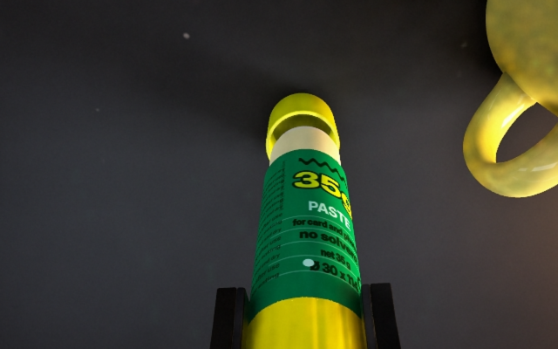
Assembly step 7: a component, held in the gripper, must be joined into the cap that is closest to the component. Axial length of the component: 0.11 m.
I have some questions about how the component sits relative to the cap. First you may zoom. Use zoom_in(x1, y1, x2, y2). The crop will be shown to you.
zoom_in(160, 20, 460, 320)
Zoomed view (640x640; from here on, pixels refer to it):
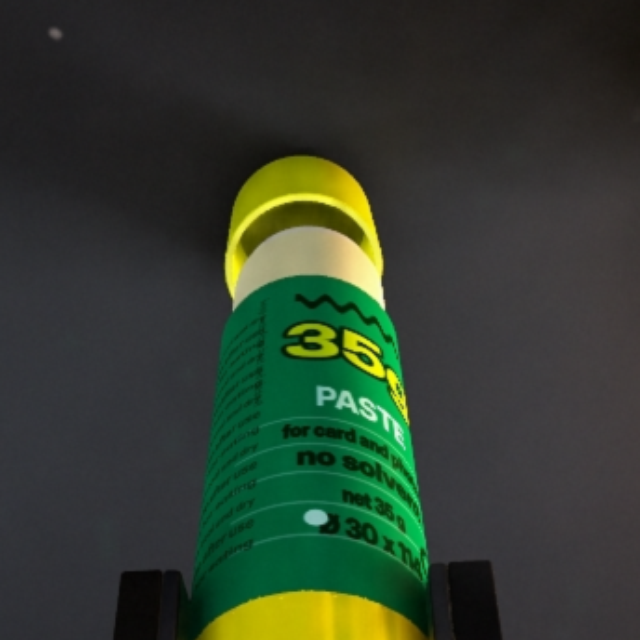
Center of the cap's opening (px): (303, 268)
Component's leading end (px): (308, 284)
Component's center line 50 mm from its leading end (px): (309, 448)
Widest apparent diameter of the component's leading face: 133 px
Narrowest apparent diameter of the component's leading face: 115 px
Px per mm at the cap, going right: 5.2
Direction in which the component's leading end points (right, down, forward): [0.04, -0.52, 0.85]
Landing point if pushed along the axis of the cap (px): (306, 267)
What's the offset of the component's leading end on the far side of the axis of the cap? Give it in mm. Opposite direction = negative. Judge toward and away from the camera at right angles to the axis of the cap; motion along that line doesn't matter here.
-0.2
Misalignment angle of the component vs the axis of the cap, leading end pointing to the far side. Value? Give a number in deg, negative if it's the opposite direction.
-7
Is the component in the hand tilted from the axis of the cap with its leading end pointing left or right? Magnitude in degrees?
Right, 1°
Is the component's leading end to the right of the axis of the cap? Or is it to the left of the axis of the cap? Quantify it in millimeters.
Right, 0.7 mm
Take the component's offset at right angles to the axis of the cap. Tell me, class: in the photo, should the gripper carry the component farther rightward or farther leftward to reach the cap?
It should carry it farther leftward.
